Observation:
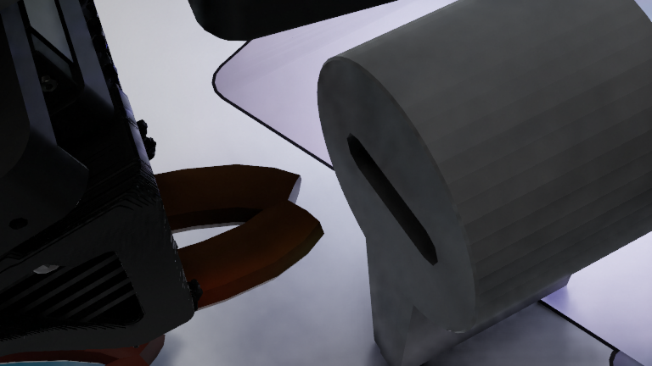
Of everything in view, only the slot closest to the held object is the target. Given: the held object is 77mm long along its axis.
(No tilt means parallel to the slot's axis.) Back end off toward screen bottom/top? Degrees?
Toward screen top, 12°
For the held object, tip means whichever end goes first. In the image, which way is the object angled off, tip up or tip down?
Tip down
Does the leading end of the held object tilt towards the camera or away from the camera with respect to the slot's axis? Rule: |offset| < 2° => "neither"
neither
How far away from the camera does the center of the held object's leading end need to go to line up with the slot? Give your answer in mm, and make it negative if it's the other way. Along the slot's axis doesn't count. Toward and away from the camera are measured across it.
-16.1
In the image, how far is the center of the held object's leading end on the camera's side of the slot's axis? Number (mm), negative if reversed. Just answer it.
-16.1
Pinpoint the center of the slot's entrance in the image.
(390, 197)
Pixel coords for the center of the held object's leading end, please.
(312, 206)
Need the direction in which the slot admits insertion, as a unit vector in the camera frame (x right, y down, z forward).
[0.87, -0.42, 0.27]
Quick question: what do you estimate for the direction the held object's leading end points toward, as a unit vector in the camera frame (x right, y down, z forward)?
[0.94, -0.23, 0.24]
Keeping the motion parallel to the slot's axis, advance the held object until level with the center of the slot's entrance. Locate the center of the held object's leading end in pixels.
(359, 183)
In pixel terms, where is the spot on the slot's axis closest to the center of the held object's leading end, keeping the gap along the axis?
(341, 222)
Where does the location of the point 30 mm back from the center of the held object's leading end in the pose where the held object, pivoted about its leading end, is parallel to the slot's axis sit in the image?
(194, 263)
